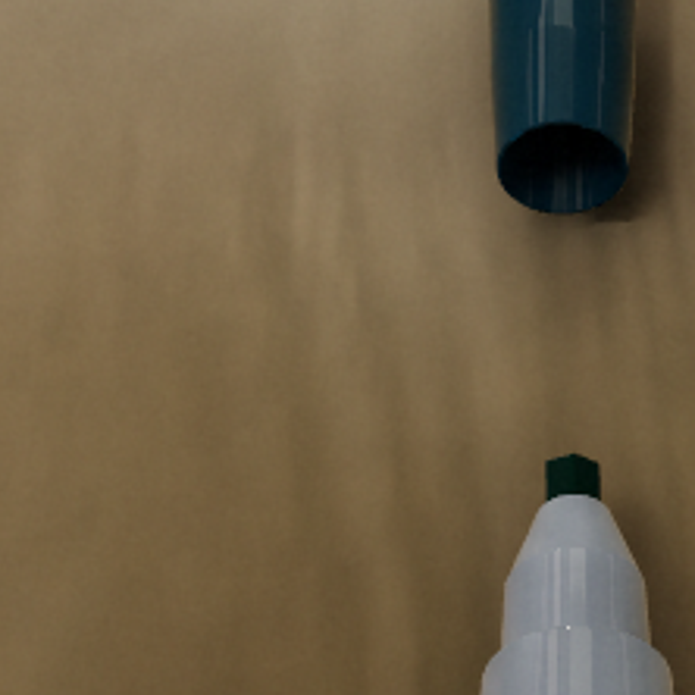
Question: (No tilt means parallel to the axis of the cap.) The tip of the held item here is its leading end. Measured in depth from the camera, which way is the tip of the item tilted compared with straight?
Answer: Away from the camera

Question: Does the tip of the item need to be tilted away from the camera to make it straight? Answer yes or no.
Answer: no

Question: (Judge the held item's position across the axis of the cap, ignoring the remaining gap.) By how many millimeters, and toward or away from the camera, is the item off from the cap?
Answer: 3.1 mm toward the camera.

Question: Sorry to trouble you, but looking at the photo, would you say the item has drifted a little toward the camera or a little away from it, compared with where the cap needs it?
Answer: toward
